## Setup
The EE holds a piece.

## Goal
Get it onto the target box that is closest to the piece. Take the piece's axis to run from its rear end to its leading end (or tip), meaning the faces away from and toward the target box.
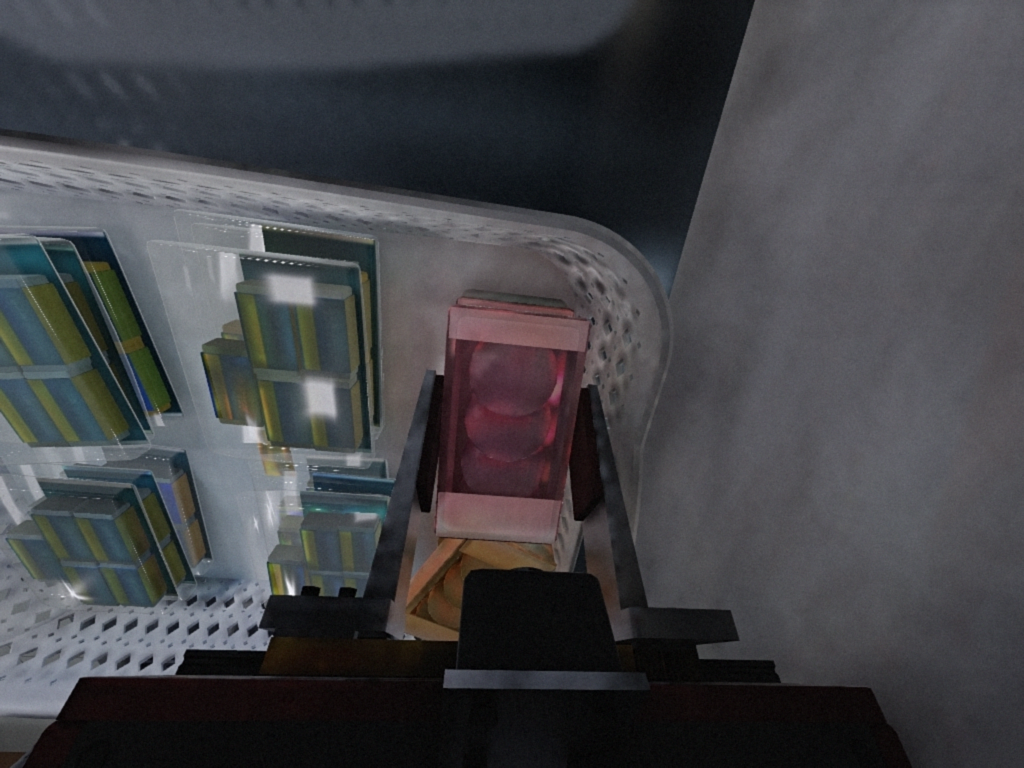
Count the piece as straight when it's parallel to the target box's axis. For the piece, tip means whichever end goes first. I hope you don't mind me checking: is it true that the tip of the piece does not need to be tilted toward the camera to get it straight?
No

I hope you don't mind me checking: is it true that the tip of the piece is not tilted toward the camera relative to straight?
Yes
